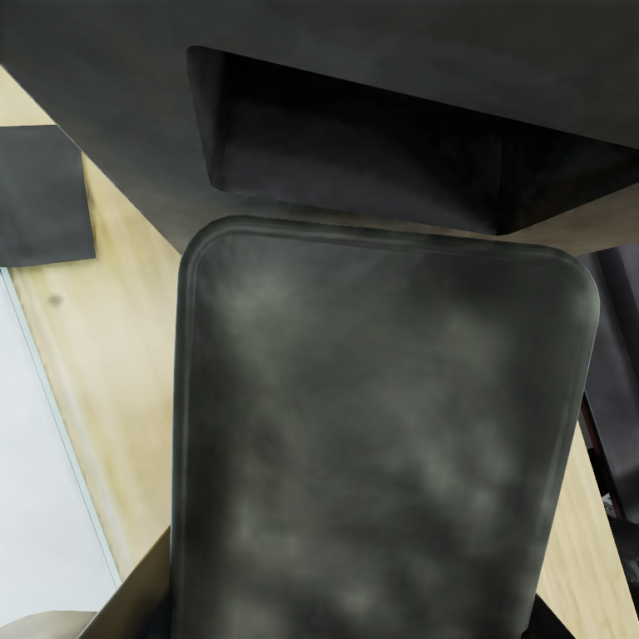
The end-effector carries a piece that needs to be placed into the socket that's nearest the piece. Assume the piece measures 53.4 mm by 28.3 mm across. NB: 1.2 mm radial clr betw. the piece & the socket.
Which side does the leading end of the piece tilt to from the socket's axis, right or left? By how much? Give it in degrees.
Right, 2.5 degrees
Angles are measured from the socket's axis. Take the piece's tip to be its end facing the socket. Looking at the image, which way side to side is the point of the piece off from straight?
Right
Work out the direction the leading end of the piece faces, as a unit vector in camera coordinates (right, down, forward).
[0.10, -0.99, -0.11]
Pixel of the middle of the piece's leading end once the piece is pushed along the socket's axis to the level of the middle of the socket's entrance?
(382, 195)
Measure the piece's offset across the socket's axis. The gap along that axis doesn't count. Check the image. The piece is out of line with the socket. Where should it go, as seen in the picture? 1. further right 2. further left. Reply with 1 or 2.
1
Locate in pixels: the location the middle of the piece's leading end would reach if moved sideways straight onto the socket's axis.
(401, 223)
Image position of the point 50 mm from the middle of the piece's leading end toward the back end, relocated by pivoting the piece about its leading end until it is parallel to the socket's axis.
(351, 563)
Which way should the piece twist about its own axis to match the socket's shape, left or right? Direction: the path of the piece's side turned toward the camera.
Right
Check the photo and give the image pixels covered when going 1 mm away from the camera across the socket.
3.4
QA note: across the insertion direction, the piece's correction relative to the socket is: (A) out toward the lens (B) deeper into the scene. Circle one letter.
A
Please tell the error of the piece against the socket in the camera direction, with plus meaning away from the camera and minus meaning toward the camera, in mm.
+6 mm
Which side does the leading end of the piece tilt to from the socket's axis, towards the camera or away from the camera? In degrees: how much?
Towards, 9.2 degrees
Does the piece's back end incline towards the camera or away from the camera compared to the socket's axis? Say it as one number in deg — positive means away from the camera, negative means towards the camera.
9.2
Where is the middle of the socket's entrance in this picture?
(405, 179)
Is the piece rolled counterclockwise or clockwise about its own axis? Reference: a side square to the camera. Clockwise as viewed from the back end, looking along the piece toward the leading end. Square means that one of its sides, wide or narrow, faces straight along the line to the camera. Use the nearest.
Clockwise
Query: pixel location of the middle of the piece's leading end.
(379, 235)
